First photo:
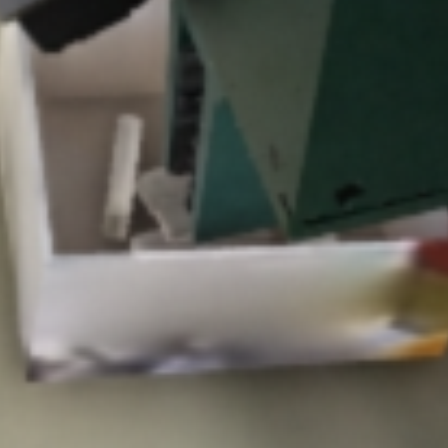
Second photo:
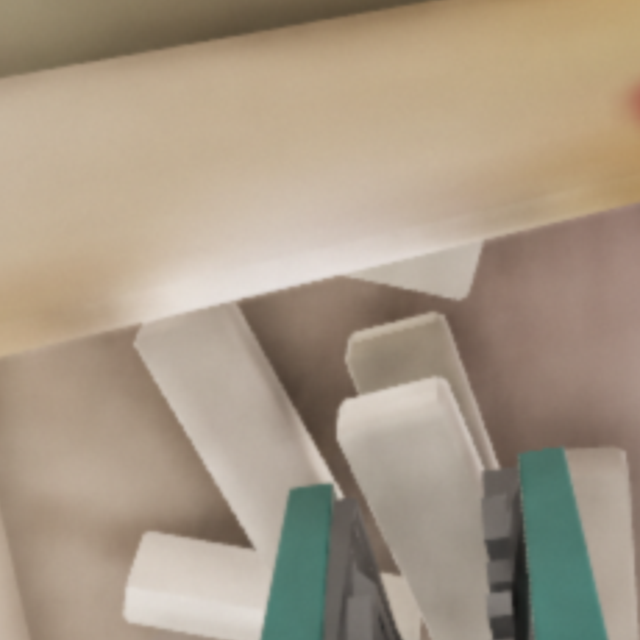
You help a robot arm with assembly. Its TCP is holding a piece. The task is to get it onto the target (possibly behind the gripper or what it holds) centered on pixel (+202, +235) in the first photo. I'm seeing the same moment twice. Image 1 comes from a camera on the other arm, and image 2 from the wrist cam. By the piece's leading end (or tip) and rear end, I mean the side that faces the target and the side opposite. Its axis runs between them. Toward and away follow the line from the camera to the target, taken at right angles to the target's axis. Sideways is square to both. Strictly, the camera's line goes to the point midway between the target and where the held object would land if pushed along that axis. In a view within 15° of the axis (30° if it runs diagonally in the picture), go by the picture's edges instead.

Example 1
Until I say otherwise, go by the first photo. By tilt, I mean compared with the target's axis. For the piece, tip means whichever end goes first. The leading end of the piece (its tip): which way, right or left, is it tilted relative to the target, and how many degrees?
Right, 4°

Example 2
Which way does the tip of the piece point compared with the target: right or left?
Right

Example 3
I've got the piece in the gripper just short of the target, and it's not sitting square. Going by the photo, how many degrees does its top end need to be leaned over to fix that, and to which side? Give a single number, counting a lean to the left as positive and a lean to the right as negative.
-4°

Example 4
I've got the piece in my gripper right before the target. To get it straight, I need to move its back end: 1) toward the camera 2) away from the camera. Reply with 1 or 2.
2

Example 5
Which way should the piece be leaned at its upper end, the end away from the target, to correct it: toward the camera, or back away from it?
Back away from it

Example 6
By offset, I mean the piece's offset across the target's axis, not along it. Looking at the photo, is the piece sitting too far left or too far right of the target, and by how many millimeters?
Too far right, 4 mm

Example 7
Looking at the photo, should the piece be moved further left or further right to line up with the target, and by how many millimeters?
Further left, 4 mm
